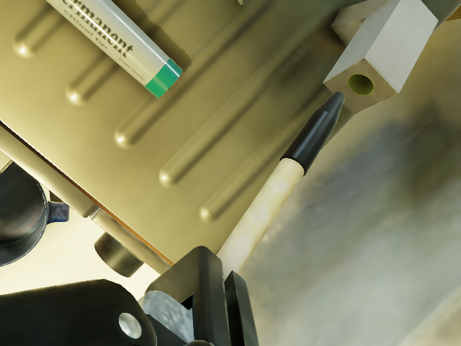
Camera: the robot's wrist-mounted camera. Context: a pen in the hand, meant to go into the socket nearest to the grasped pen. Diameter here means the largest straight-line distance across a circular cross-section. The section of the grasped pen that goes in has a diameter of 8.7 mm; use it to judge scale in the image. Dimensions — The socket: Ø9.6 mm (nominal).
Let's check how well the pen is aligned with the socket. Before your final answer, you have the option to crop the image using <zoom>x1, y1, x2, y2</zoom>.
<zoom>240, 10, 430, 200</zoom>
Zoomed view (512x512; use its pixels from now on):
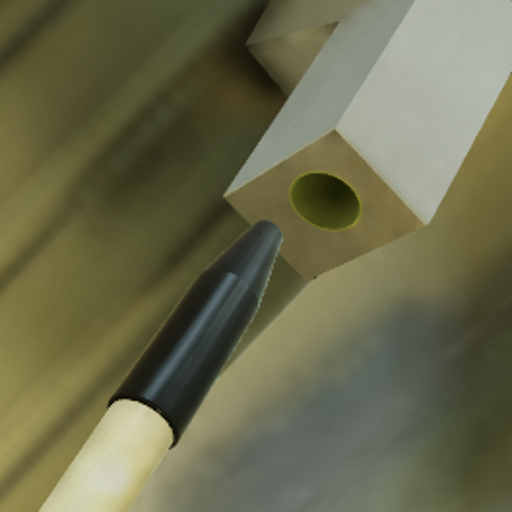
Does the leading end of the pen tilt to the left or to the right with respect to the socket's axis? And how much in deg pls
right, 1°
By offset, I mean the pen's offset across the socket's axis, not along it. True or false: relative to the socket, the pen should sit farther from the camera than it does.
True
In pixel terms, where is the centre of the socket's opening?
[325, 201]
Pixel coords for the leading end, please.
[268, 231]
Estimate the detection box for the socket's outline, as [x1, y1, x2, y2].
[291, 173, 359, 229]
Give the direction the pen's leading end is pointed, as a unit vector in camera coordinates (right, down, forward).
[0.54, -0.72, 0.44]
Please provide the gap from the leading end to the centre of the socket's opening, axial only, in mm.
16 mm
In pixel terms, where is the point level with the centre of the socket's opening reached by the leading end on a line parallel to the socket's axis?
[318, 151]
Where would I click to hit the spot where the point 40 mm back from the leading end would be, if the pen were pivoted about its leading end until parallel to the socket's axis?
[117, 470]
